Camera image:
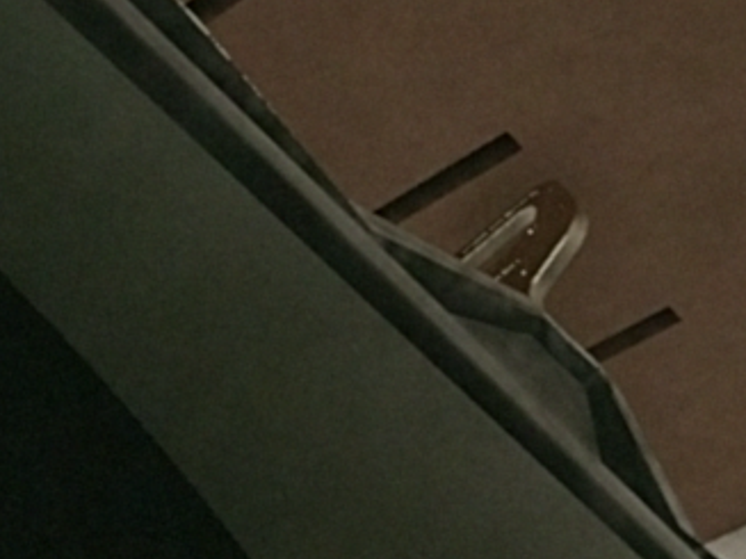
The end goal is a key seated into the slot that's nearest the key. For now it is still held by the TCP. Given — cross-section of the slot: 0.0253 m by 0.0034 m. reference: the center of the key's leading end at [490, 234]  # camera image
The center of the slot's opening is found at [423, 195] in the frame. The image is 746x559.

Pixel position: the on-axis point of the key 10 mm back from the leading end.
[492, 275]
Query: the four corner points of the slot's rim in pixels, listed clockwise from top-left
[326, 239], [506, 130], [524, 149], [344, 255]
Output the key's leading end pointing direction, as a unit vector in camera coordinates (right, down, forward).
[0.10, -0.43, 0.90]
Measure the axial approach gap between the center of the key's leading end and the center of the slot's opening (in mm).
9.2 mm
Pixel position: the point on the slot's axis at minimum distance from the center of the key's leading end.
[428, 250]
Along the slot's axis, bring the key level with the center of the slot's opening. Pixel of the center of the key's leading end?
[482, 179]
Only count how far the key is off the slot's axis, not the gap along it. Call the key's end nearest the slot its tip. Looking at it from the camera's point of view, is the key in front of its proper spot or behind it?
front
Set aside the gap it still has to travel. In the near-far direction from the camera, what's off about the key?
It's too near the camera.
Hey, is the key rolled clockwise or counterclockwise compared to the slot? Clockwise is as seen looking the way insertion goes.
Counterclockwise
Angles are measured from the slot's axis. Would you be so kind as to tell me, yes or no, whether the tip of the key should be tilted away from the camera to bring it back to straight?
No
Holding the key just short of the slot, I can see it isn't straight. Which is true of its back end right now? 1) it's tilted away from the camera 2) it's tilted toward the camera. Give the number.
2
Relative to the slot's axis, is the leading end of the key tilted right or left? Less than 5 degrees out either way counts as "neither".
neither
